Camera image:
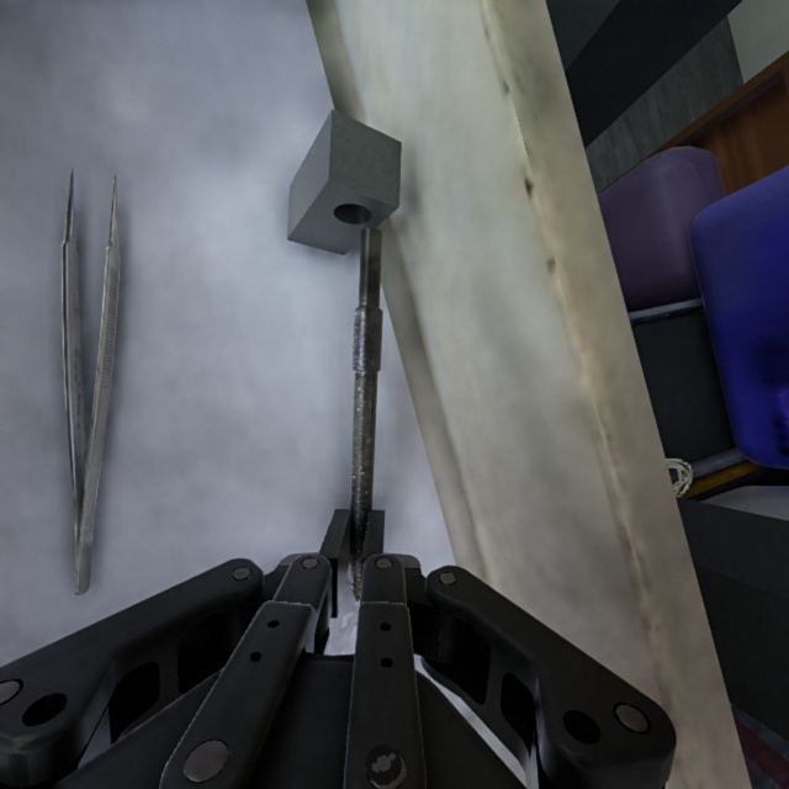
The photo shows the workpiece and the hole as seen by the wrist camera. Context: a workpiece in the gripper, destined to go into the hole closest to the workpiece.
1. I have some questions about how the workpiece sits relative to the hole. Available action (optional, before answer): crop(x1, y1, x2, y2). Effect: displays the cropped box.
crop(300, 180, 440, 320)
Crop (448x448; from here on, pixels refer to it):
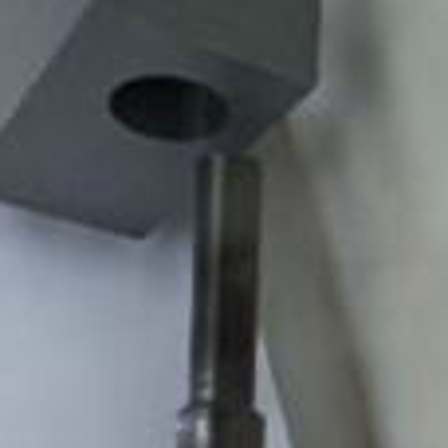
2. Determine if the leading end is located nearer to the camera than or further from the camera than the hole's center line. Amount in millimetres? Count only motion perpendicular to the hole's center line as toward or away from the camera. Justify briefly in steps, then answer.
Leading end at (230,164), hole at (169,109)
Gap along the axis ≈ 2.9 mm
Pushed straight in, it lands at (231,141)
Its miss has a component of 26.1 px further from the camera
Scale that way ≈ 4.4 px/mm
Offset = 26.1 / 4.4 = 5.9 mm
Answer: 5.9 mm further
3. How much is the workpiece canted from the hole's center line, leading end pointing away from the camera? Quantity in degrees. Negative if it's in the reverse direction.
-8
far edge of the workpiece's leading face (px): (229,176)
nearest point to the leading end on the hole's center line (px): (168,134)
